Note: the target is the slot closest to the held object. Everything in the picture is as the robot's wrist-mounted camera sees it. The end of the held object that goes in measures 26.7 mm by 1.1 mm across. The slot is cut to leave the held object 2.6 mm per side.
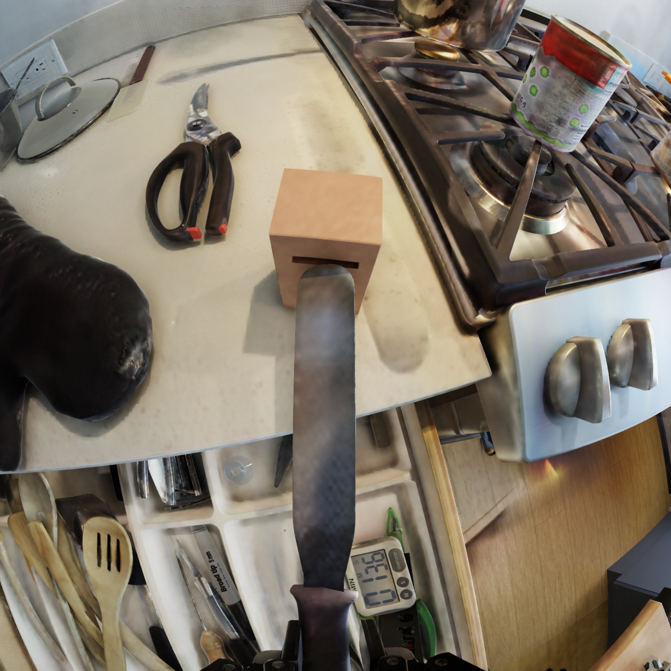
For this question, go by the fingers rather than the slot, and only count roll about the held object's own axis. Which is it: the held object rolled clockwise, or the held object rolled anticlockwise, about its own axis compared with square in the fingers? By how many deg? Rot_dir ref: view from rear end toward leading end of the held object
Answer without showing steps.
Anticlockwise, 13°
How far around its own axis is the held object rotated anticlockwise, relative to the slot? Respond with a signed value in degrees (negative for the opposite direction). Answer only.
14
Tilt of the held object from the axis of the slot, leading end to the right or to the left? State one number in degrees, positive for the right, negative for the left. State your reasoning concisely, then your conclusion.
Leading end at (325, 264)
50 mm back along its center line: (325, 373)
If it were straight, that would be at (313, 370)
The difference has a component of 11.8 px to the right
At about 2.38 px/mm, that's 11.8 / 2.38 = 5.0 mm
Its rear end leans asin(5.0 / 50) = 6° that way, so its leading end points to the left
=> -6
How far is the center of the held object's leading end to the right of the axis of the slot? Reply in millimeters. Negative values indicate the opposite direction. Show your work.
Leading end at (325, 264), slot at (325, 262)
Gap along the axis ≈ 1.5 mm
Pushed straight in, it lands at (325, 261)
Its miss has a component of 0.2 px to the right
Scale that way ≈ 2.15 px/mm
Offset = 0.2 / 2.15 = 0.1 mm
=> 0.1
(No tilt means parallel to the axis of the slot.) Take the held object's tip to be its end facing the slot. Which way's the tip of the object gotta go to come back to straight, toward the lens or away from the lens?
Away
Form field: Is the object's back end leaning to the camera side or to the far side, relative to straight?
The back end leans 8° to the far side.
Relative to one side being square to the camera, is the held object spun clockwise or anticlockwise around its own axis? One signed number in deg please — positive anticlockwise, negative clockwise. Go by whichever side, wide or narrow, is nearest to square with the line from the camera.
13
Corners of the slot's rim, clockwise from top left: (290, 255), (360, 262), (358, 269), (291, 262)
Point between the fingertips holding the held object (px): (331, 633)
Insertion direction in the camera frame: [0.08, -0.95, 0.31]
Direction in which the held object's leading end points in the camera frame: [-0.01, -0.98, 0.18]
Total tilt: 10°
